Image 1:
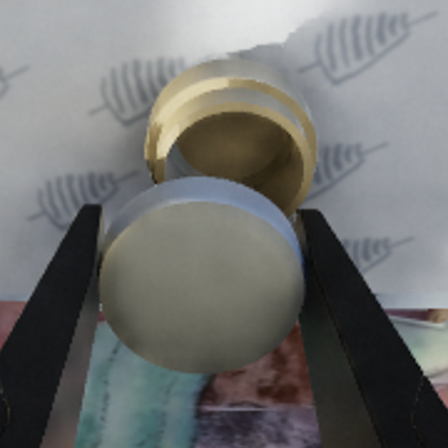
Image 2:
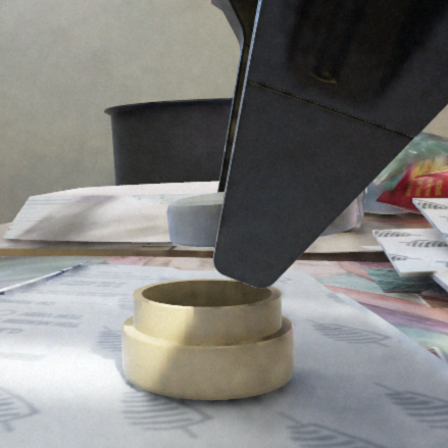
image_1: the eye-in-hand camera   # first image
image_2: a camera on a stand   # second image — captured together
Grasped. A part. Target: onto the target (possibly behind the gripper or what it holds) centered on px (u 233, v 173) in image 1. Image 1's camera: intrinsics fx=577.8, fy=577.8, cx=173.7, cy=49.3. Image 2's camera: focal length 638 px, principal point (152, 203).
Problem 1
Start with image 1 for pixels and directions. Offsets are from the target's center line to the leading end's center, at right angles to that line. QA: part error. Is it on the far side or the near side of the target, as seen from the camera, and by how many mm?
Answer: Far side, 11.1 mm
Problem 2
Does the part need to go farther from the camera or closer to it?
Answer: Closer to the camera, by 11.1 mm.
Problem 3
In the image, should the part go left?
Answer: No
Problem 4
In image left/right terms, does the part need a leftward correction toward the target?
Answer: No
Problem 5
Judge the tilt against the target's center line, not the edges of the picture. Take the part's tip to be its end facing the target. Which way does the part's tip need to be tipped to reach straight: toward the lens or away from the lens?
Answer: Toward the lens, by 5°.
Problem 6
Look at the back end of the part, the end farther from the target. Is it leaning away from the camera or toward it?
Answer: Toward it
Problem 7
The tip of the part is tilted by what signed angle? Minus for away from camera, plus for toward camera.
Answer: -5°
